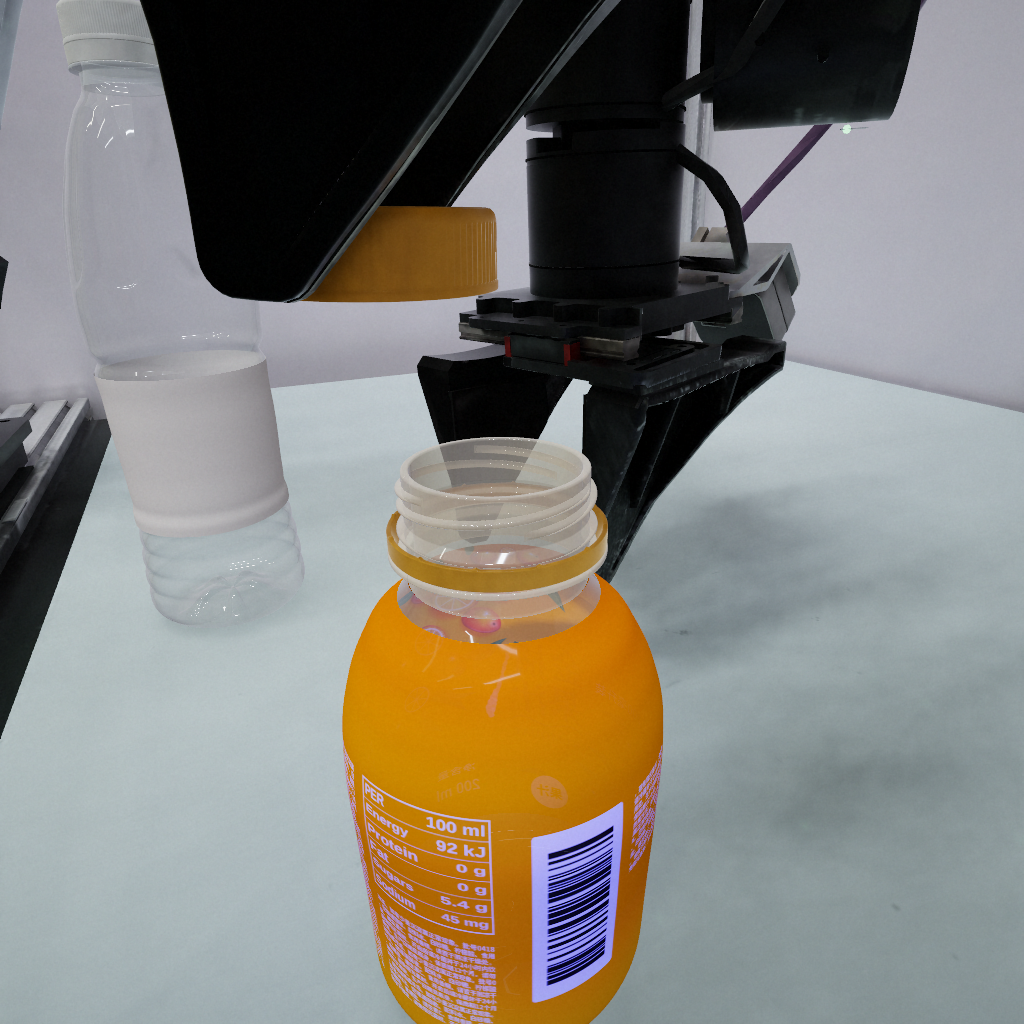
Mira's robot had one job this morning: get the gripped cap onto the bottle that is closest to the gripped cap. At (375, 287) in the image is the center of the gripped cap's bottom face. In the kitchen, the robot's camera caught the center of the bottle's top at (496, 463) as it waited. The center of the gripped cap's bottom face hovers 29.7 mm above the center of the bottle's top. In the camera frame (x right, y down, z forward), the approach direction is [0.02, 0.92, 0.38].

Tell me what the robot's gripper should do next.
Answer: Move the gripped cap 18.3 mm right and 3.8 mm to the near side. Then guide it straight on.
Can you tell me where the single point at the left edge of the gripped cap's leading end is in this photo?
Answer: (247, 287)
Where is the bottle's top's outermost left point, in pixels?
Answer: (398, 468)
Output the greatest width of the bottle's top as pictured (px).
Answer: 191 px
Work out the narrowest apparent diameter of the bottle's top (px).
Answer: 61 px
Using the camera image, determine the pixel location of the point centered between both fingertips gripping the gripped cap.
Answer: (376, 276)
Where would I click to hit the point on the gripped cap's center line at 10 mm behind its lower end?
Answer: (370, 220)
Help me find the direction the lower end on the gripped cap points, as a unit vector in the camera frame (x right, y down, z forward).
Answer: [-0.01, 0.92, 0.40]
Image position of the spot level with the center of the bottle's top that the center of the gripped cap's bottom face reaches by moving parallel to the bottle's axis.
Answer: (391, 462)
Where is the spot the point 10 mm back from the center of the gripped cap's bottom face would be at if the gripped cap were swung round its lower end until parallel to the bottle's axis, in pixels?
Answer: (368, 220)
